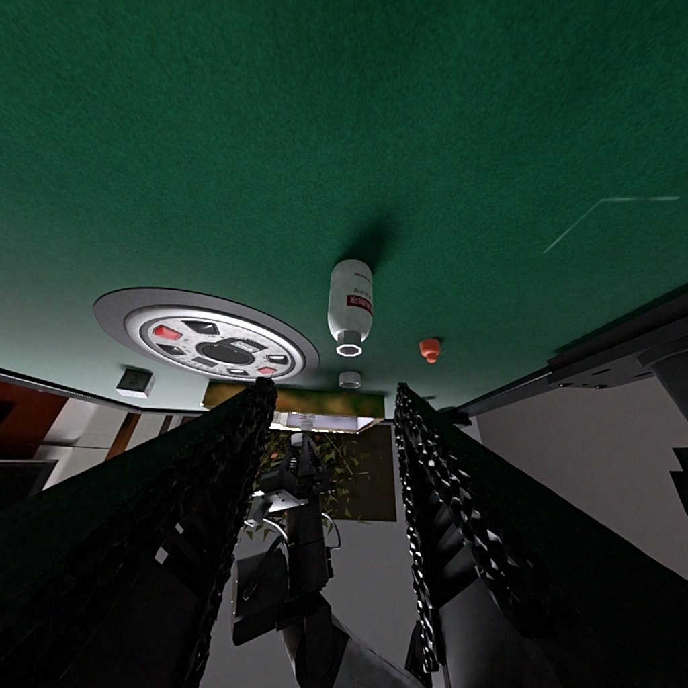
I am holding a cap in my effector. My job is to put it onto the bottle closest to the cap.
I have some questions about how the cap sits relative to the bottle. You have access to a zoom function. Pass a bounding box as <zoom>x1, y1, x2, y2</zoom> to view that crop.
<zoom>240, 390, 340, 490</zoom>
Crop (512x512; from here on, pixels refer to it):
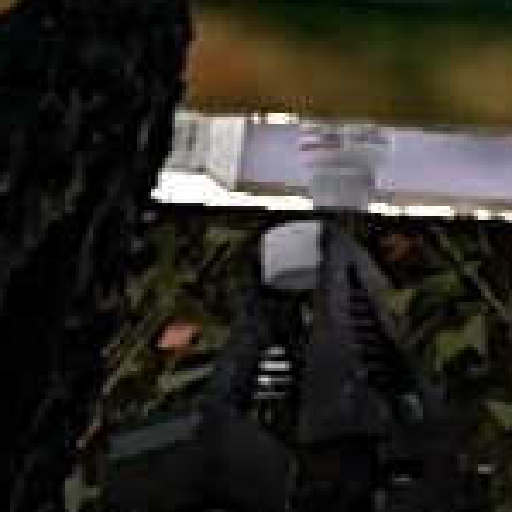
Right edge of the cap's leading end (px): (343, 231)
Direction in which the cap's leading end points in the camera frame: [-0.14, -0.77, 0.62]
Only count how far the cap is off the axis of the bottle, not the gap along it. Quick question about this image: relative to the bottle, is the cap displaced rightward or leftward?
It's displaced leftward.
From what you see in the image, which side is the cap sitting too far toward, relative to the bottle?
The left
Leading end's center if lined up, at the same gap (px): (337, 234)
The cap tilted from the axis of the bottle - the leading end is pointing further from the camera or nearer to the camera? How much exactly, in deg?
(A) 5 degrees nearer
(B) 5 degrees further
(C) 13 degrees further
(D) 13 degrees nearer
C
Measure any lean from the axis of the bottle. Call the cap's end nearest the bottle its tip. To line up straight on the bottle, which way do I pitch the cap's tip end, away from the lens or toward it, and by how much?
Toward the lens, 13°
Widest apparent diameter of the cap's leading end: 81 px
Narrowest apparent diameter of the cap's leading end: 26 px
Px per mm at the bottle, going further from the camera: 0.3
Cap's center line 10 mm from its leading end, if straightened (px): (300, 263)
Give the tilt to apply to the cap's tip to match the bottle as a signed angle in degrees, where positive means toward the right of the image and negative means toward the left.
+8°
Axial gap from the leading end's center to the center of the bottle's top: 8.7 mm
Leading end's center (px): (304, 235)
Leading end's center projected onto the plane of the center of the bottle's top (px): (307, 211)
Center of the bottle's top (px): (339, 210)
